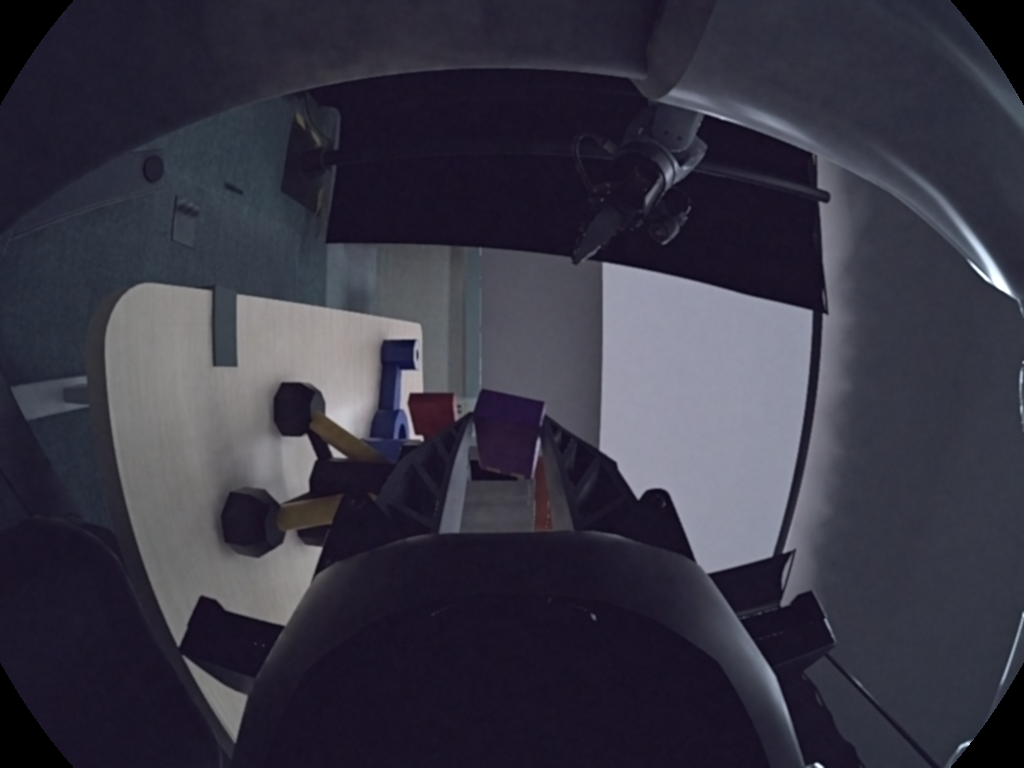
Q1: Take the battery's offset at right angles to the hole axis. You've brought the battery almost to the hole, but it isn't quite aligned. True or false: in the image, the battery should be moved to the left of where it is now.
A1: True
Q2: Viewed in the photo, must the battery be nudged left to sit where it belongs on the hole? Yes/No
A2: Yes
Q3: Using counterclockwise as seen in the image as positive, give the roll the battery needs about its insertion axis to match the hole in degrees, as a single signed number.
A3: 15
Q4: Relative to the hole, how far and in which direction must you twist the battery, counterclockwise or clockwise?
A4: Twist it 15° counterclockwise.
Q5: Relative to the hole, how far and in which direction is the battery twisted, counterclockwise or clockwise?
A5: It's twisted 15° clockwise.
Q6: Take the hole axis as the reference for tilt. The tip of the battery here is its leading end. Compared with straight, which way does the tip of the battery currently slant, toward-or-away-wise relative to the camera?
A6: Away from the camera
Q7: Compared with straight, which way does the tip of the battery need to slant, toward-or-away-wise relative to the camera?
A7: Toward the camera
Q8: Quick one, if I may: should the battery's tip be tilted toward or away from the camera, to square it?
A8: Toward
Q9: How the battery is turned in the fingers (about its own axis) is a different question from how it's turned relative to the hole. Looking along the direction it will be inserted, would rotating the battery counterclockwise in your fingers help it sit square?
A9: Yes
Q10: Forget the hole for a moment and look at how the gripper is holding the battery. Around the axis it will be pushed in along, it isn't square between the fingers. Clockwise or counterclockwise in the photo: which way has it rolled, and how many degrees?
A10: clockwise, 14 degrees
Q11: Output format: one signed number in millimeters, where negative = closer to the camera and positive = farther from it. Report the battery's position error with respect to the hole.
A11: -12
